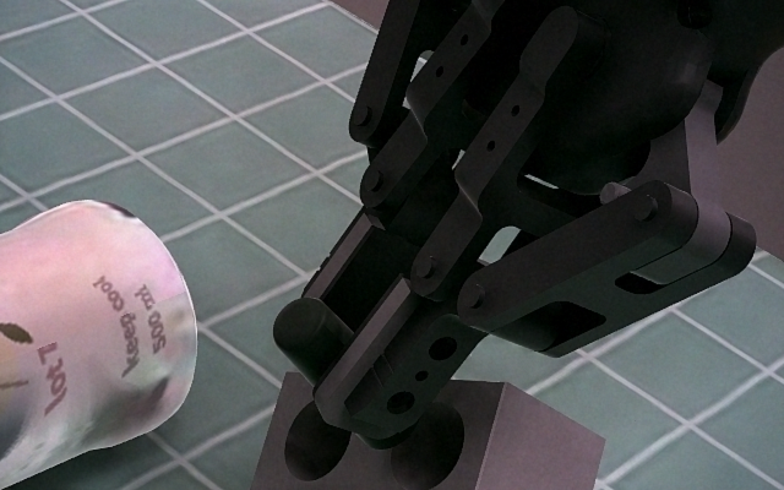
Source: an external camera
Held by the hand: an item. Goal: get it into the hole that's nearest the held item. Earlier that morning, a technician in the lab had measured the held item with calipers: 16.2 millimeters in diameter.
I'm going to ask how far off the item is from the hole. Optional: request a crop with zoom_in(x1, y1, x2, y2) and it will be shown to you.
zoom_in(190, 170, 510, 490)
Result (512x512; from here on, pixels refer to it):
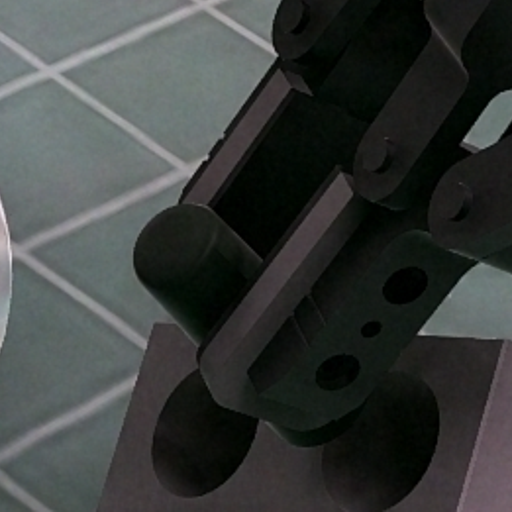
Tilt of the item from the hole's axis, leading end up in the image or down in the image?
Down
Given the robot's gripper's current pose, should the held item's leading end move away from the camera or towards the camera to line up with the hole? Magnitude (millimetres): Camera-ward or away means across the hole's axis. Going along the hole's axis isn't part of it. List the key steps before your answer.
Leading end at [321, 398], hole at [380, 442]
Gap along the axis ≈ 6.0 mm
Pushed straight in, it lands at [347, 412]
Its miss has a component of 42.4 px away from the camera
Scale that way ≈ 4.79 px/mm
Offset = 42.4 / 4.79 = 8.9 mm
So: Towards, 8.9 mm
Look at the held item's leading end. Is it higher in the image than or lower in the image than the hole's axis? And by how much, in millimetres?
Higher, 1.6 mm
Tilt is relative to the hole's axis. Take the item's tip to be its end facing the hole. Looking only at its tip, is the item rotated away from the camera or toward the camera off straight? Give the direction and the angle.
Away from the camera, 4°
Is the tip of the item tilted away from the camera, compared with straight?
Yes
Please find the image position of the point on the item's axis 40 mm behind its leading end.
[180, 249]
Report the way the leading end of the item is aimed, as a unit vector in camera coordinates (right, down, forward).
[0.48, 0.56, 0.67]
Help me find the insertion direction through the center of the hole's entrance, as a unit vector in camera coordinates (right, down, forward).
[0.65, 0.40, 0.65]
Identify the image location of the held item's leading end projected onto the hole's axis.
[353, 428]
